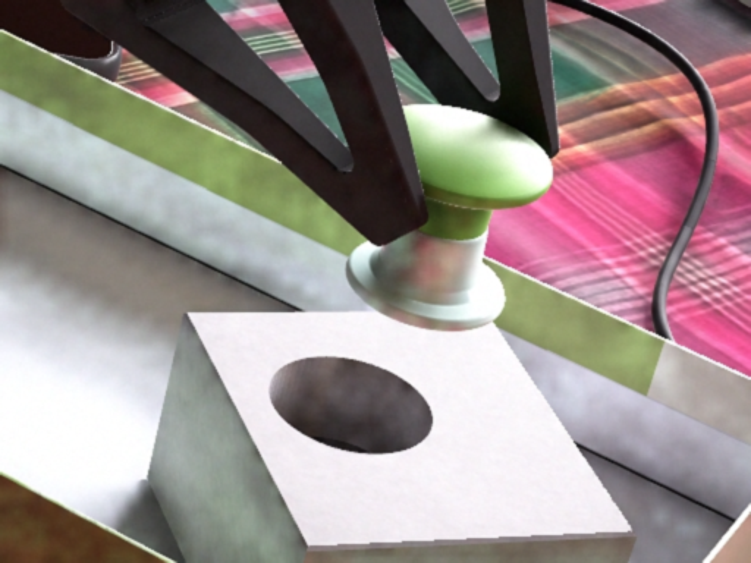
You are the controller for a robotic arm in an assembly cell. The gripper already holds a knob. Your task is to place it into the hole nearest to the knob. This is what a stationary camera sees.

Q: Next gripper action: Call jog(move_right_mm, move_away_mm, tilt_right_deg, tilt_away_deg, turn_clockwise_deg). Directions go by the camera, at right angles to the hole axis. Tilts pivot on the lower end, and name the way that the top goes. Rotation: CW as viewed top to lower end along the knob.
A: jog(-7.8, 3.7, 0, 0, 0)
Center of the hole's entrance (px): (351, 404)
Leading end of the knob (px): (423, 288)
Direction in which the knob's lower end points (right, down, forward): [-0.21, 0.84, 0.50]
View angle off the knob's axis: 60 deg
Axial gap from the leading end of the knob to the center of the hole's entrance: 31.9 mm
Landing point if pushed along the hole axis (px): (386, 424)
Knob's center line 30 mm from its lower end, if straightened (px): (461, 152)
